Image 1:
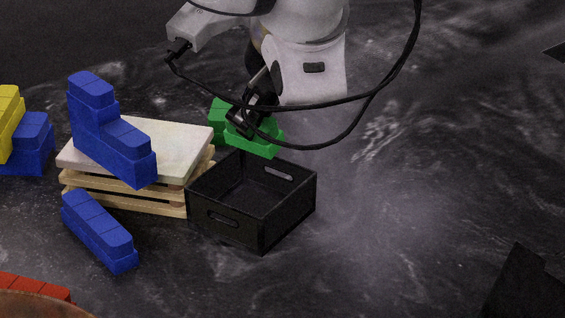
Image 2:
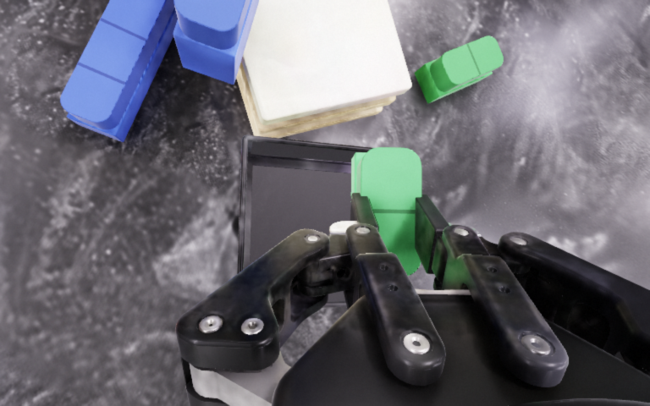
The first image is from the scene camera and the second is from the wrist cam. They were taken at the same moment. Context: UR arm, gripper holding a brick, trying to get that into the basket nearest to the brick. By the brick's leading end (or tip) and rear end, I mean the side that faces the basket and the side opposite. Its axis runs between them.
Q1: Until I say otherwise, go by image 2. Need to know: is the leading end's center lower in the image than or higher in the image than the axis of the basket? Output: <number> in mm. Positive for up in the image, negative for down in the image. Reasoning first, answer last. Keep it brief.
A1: Leading end at (377, 213), basket at (326, 224)
Gap along the axis ≈ 36.9 mm
Pushed straight in, it lands at (355, 214)
Its miss has a component of 8.7 px up in the image
Scale that way ≈ 1.5 px/mm
Offset = 8.7 / 1.5 = 5.8 mm
=> 5.8
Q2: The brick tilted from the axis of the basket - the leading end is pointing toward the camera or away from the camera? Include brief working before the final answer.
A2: Leading end at (377, 213)
30 mm back along its center line: (388, 211)
If it were straight, that would be at (402, 211)
The difference has a component of 13.5 px toward the camera
At about 1.87 px/mm, that's 13.5 / 1.87 = 7.2 mm
Its rear end leans asin(7.2 / 30) = 14° that way, so its leading end points away from the camera
=> Away
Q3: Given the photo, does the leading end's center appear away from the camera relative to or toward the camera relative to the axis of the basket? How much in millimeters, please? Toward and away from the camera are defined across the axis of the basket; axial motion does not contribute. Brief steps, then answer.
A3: Image 2: leading end at (377, 213), basket at (326, 224)
Image 1: leading end at (255, 142), basket at (251, 179)
Let g be the gap along the axis, d the offset away from image 2's camera, and s the offset downward in image 2
s ≈ -5.8 mm
In image 2 it looks 29.5 mm out along the axis: 0.27 g + 0.96 d + 0.05 s = 29.5
In image 1 it looks 42.0 mm out along the axis: 0.82 g + 0.48 d - 0.31 s = 42.0
Solving: g = 36.9 mm, d = 20.6 mm
=> 20.6 mm away
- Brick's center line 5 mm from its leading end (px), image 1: (254, 139)
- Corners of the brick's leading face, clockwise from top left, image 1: (240, 125), (285, 142), (271, 160), (225, 143)
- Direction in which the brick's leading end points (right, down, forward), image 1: [0.14, 0.69, 0.71]
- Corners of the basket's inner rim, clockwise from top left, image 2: (247, 139), (399, 153), (397, 302), (240, 307)
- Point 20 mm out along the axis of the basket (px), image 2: (334, 224)
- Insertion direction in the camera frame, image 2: [-0.26, 0.06, 0.96]
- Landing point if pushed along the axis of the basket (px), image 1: (256, 169)
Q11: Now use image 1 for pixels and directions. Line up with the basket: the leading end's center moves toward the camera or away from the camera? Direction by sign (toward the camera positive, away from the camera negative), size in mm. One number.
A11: 20.5
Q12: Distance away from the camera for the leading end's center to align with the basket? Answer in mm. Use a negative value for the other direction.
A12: -20.5
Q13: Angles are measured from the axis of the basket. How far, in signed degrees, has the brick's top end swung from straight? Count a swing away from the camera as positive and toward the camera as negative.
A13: -12°
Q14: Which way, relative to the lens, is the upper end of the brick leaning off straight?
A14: Toward the lens
